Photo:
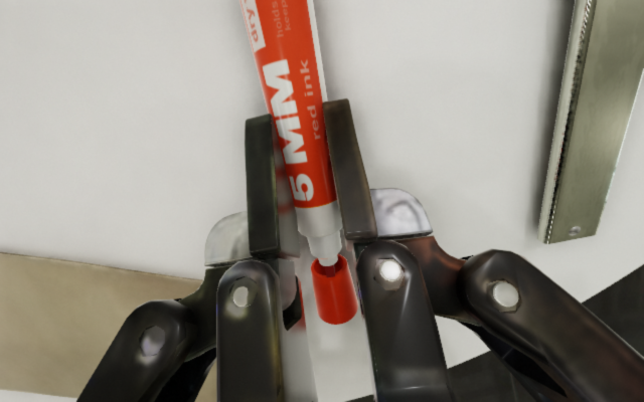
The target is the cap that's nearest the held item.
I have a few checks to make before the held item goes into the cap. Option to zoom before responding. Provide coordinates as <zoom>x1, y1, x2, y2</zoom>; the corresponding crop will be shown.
<zoom>260, 210, 390, 340</zoom>
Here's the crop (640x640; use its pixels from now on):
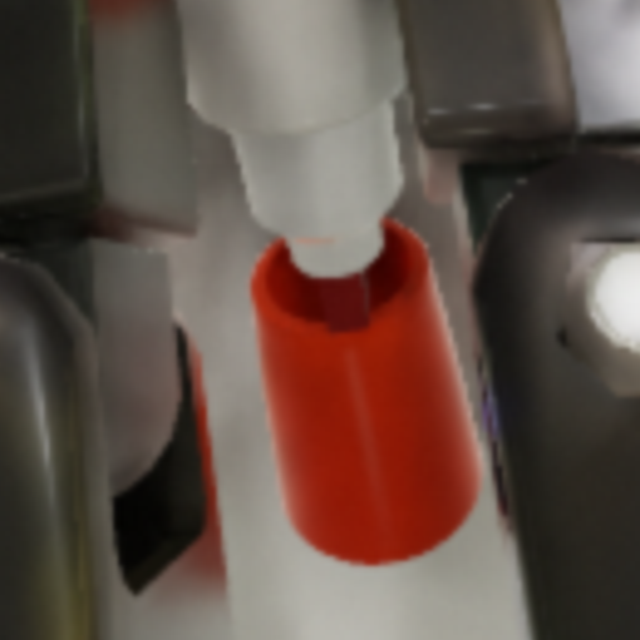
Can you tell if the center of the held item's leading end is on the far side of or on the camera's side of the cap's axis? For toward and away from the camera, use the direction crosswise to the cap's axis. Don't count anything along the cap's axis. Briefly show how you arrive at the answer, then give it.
Leading end at [349, 318], cap at [338, 268]
Gap along the axis ≈ 0.4 mm
Pushed straight in, it lands at [350, 322]
Its miss has a component of 55.1 px towards the camera
Scale that way ≈ 8.66 px/mm
Offset = 55.1 / 8.66 = 6.4 mm
=> Camera's side
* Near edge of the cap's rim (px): [348, 319]
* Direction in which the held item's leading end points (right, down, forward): [0.18, 0.92, 0.36]
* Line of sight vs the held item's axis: 52 degrees
